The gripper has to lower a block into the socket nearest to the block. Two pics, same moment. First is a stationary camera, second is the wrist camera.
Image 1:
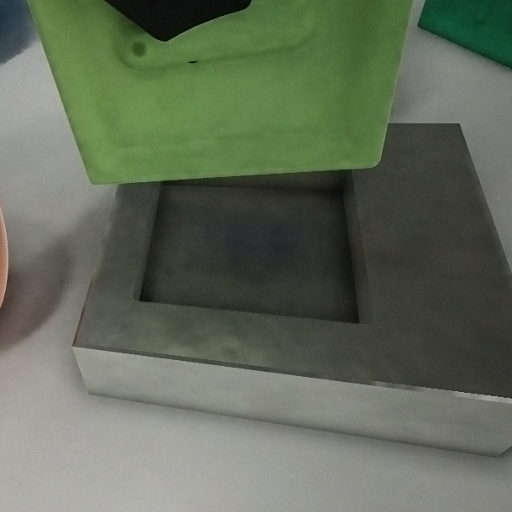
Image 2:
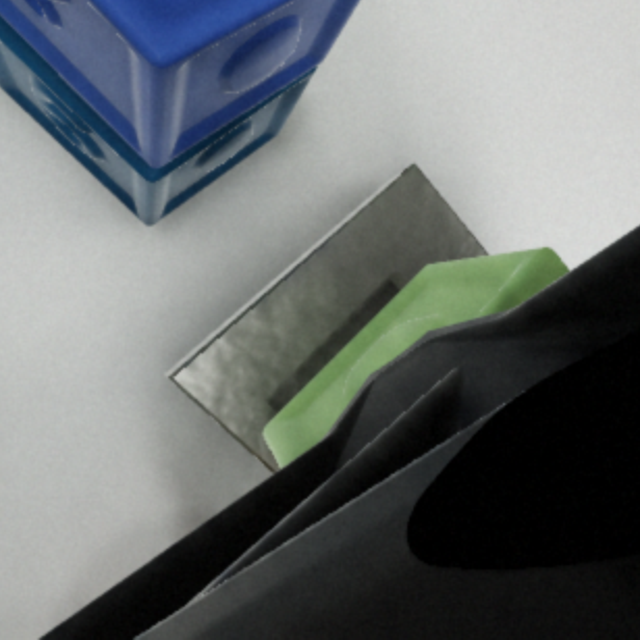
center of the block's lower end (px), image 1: (226, 100)
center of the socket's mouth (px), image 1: (248, 228)
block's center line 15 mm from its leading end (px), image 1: (221, 36)
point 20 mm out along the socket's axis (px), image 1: (256, 172)
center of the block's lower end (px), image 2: (425, 414)
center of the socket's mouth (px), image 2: (396, 391)
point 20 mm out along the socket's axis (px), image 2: (424, 395)
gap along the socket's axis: 37.4 mm
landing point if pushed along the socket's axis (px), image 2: (370, 403)
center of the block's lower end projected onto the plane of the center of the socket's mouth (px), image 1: (218, 217)

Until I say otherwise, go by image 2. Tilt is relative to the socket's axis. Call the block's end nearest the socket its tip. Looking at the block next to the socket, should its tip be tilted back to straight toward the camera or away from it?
Its tip should be tilted back toward the camera.

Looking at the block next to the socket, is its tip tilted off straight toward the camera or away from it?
Its tip is tilted off away from the camera.

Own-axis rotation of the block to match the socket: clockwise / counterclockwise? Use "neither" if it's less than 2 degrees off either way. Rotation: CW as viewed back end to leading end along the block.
neither

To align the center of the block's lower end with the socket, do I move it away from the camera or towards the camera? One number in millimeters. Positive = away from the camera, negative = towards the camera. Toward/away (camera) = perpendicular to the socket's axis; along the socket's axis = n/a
7.6

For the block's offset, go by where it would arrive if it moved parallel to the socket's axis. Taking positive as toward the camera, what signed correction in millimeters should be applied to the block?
-7.6 mm

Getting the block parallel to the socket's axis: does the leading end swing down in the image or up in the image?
down

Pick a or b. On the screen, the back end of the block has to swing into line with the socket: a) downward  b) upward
b

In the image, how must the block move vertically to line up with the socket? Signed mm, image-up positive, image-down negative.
+4.9 mm
